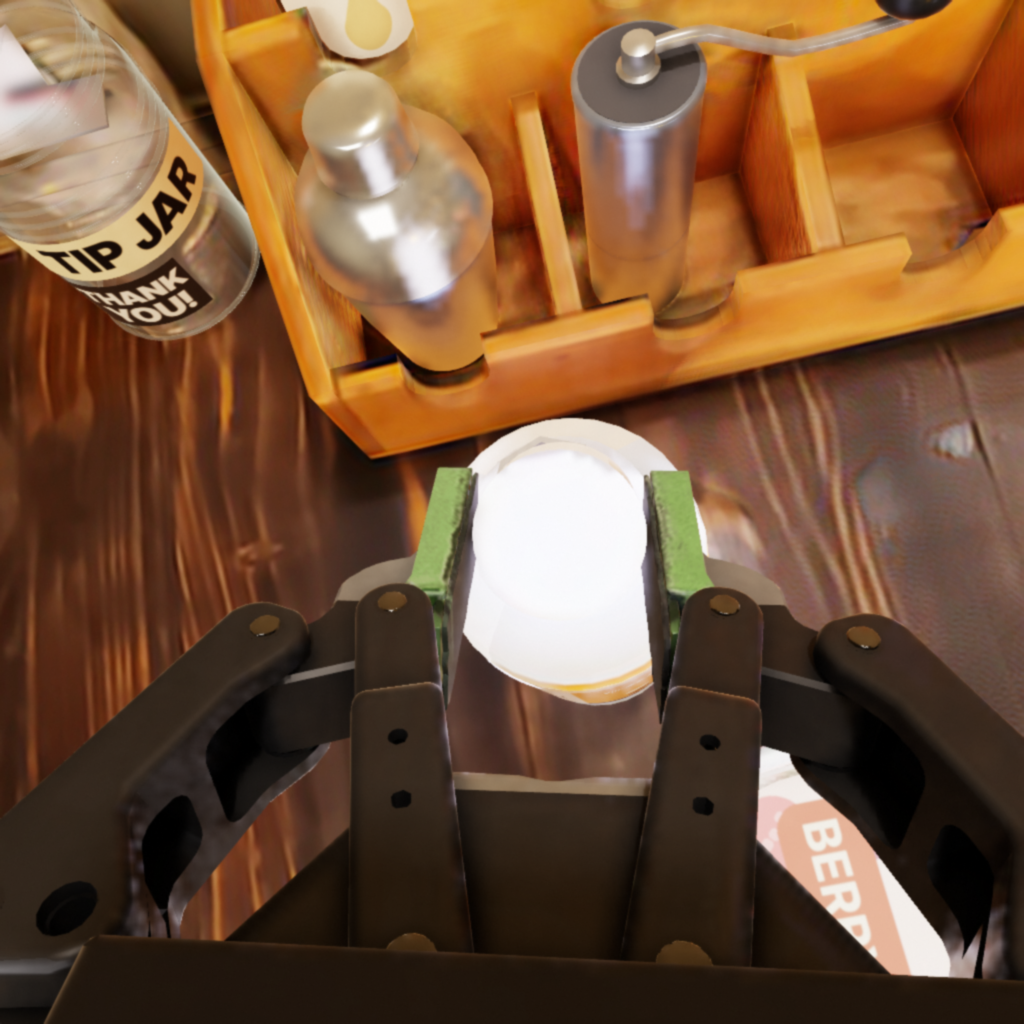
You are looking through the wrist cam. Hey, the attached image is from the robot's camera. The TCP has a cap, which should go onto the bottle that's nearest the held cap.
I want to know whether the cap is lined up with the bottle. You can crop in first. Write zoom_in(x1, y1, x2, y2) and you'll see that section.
zoom_in(380, 320, 750, 690)
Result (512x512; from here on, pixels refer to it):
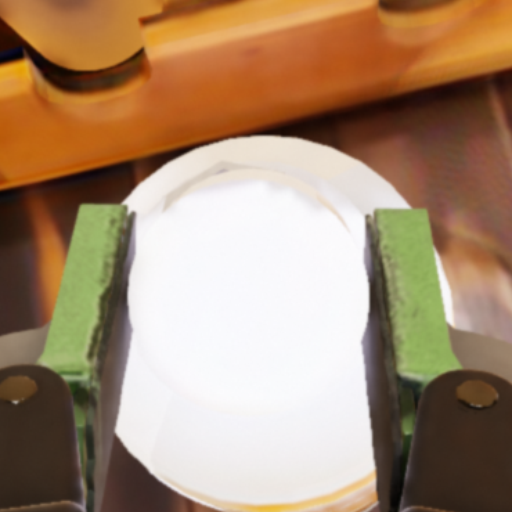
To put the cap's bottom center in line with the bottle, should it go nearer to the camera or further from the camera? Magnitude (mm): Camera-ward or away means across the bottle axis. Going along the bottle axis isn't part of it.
Further, 8.8 mm
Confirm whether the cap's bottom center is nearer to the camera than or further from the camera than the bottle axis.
Nearer
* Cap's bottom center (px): (251, 276)
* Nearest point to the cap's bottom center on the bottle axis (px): (229, 226)
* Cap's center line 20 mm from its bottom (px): (247, 301)
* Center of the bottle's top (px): (234, 239)
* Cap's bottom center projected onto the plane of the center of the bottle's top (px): (255, 288)
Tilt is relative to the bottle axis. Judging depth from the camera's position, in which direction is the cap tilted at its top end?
Toward the camera's position
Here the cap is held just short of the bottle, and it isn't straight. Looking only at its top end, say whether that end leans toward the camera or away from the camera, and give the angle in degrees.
Toward the camera, 24°
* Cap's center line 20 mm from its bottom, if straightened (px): (238, 239)
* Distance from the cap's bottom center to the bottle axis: 8.8 mm
